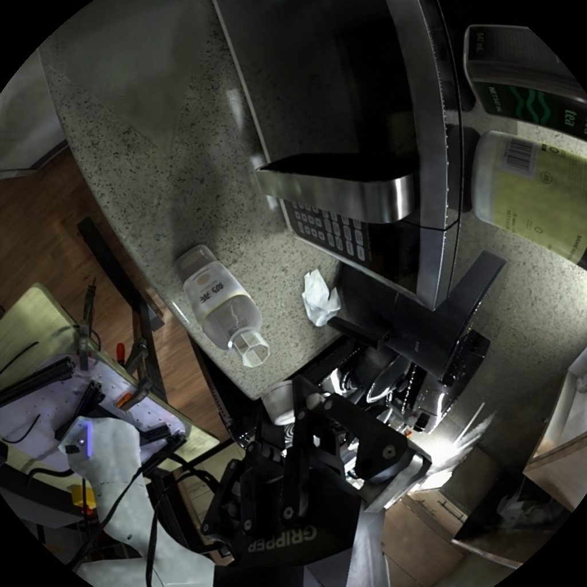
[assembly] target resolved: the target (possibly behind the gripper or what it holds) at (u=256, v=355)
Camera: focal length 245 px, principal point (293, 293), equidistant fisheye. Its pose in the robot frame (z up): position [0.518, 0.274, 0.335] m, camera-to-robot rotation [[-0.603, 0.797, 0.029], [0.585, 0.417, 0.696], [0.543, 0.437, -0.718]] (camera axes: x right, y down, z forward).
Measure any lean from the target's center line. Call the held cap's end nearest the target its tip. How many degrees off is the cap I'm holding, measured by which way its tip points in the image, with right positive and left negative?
11°

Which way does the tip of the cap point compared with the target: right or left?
Right

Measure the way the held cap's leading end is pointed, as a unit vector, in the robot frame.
[-0.22, 0.00, -0.98]

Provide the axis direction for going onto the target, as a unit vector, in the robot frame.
[0.00, 0.00, -1.00]

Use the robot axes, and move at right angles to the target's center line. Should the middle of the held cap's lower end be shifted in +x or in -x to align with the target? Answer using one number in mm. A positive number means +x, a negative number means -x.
-4

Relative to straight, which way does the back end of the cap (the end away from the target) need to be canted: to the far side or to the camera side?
Camera side

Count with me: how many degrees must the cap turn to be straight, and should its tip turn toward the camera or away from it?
6 degrees, away from the camera.

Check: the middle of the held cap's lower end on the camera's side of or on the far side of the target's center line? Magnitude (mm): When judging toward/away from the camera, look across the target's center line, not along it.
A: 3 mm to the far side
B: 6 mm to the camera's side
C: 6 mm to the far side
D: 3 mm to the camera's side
C

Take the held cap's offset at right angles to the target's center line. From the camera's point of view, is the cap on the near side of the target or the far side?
The far side.

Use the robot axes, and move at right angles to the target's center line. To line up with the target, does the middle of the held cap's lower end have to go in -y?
yes
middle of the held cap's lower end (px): (280, 390)
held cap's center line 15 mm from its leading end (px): (288, 407)
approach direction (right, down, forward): [-0.54, -0.44, 0.72]
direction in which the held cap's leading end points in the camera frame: [-0.40, -0.60, 0.69]
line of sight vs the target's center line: 49°
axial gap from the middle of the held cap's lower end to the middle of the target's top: 37 mm
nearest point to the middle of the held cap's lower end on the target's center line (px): (279, 386)
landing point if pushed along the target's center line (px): (258, 360)
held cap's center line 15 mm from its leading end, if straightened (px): (291, 404)
